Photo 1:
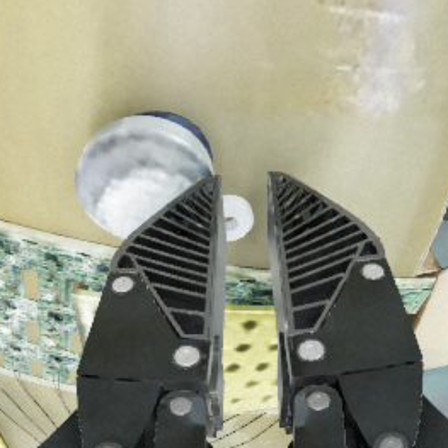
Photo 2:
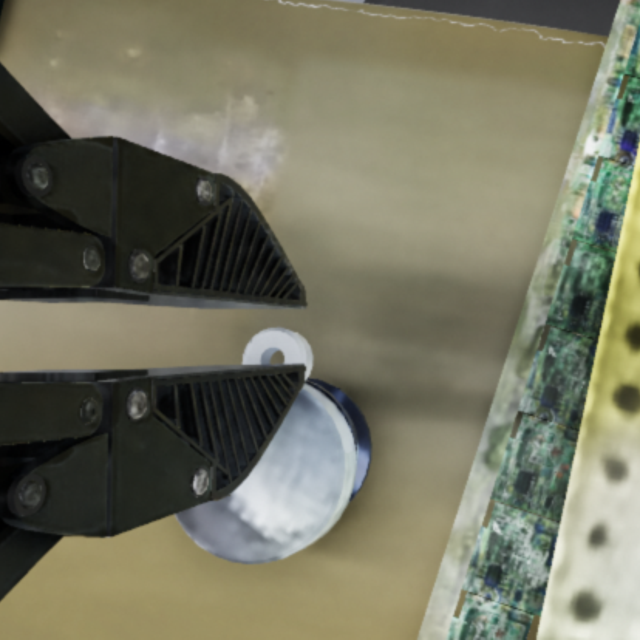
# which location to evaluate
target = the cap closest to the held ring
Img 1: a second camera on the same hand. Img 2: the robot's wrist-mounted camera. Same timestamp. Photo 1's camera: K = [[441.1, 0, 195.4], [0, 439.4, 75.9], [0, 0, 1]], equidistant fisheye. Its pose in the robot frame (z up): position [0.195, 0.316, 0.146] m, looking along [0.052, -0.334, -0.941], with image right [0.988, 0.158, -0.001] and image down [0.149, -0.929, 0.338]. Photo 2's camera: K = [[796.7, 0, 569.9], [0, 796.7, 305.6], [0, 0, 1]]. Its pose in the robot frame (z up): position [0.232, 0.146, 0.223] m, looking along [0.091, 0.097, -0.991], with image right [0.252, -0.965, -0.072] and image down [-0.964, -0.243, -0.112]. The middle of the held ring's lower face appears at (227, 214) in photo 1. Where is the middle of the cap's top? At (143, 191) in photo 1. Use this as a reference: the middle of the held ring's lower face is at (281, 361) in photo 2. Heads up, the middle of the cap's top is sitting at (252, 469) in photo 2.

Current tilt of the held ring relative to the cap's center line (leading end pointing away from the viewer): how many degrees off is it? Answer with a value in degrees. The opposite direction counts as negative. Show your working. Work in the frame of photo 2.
Leading end at (281, 361)
10 mm back along its center line: (262, 357)
If it were straight, that would be at (263, 359)
The difference has a component of 0.1 px away from the viewer
At about 4.17 px/mm, that's 0.1 / 4.17 = 0.0 mm
Its tail end leans asin(0.0 / 10) = 0° that way
So: 0
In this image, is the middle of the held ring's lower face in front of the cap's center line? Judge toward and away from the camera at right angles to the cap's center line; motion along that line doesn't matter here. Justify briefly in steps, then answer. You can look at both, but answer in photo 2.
Photo 2: leading end at (281, 361), cap at (252, 469)
Photo 1: leading end at (227, 214), cap at (143, 191)
Let g be the gap along the axis, d the offset away from photo 2's camera, and s the offset downward in photo 2
s ≈ -25.9 mm
In photo 2 it looks -9.8 mm out along the axis: 0.44 g + 0.89 d + 0.12 s = -9.8
In photo 1 it looks 2.8 mm out along the axis: 0.58 g - 0.76 d + 0.28 s = 2.8
Solving: g = 4.5 mm, d = -9.8 mm
So: yes
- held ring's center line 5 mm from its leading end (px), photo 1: (228, 224)
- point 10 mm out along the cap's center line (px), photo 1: (139, 210)
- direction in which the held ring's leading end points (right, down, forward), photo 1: [-0.06, -0.33, 0.94]
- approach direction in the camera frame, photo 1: [0.00, -0.34, 0.94]
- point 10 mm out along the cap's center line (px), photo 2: (232, 472)
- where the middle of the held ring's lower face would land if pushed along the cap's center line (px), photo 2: (289, 362)
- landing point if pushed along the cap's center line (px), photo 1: (226, 206)
